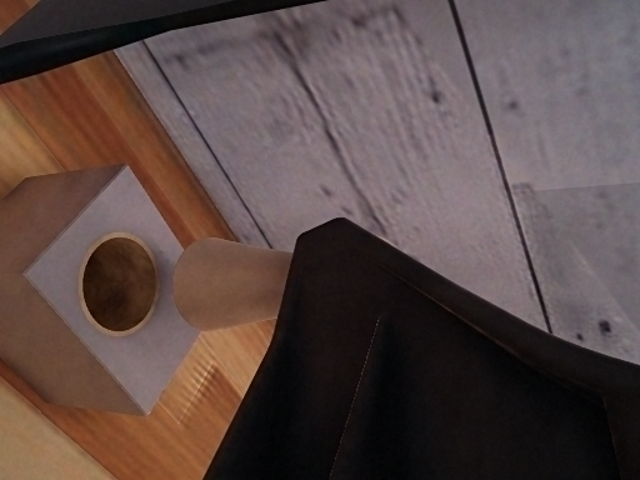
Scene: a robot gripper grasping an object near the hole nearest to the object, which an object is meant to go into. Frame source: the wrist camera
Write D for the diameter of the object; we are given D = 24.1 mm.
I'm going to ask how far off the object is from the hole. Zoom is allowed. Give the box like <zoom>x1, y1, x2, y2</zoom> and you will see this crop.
<zoom>0, 120, 360, 480</zoom>
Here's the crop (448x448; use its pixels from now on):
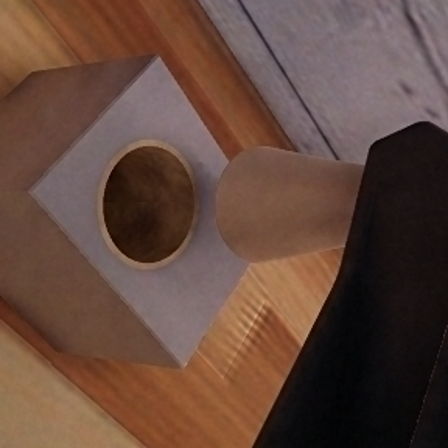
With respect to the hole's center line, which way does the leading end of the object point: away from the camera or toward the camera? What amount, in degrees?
Away, 10 degrees
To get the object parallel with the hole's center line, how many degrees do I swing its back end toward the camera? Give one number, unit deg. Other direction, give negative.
-10
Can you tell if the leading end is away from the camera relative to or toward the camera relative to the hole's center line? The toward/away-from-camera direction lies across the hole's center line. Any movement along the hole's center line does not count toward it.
Away
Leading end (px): (261, 204)
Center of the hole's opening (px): (151, 204)
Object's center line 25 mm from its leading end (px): (346, 204)
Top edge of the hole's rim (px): (152, 145)
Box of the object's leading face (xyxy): [212, 146, 305, 263]
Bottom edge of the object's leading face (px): (261, 263)
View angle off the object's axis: 39 degrees
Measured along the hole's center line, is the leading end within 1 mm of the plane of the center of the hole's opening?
No
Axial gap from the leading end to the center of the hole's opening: 23.2 mm
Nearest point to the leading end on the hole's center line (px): (232, 203)
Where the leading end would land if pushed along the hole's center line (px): (181, 205)
